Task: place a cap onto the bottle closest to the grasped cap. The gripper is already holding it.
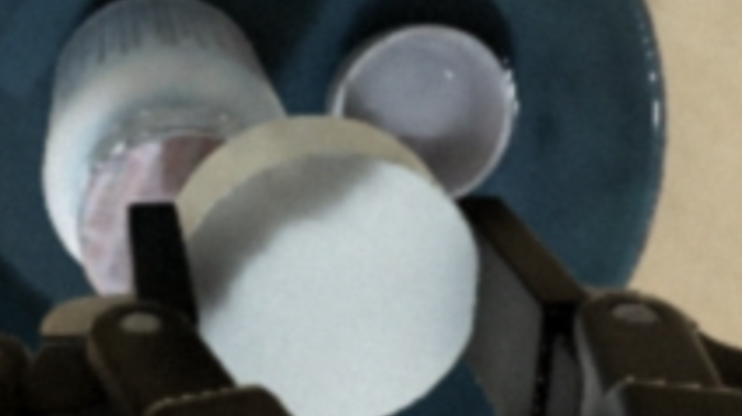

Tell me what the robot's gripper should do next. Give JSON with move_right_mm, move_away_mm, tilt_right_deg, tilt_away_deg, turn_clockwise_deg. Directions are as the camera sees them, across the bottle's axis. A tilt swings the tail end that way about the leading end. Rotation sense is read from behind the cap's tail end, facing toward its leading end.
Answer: {"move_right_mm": -18.6, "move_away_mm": 0.6, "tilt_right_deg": 0, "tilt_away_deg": 1, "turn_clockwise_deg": 0}
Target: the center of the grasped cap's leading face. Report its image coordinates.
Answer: (306, 249)
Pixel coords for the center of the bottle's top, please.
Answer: (183, 233)
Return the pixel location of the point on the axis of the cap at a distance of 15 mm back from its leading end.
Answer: (325, 292)
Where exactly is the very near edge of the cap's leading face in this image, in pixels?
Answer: (271, 120)
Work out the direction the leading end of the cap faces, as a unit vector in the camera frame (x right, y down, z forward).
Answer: [0.00, -0.30, 0.95]
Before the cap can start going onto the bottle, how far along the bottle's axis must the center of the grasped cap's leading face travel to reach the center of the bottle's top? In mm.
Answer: 19 mm
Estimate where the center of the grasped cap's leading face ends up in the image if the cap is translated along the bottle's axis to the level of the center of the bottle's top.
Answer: (286, 202)
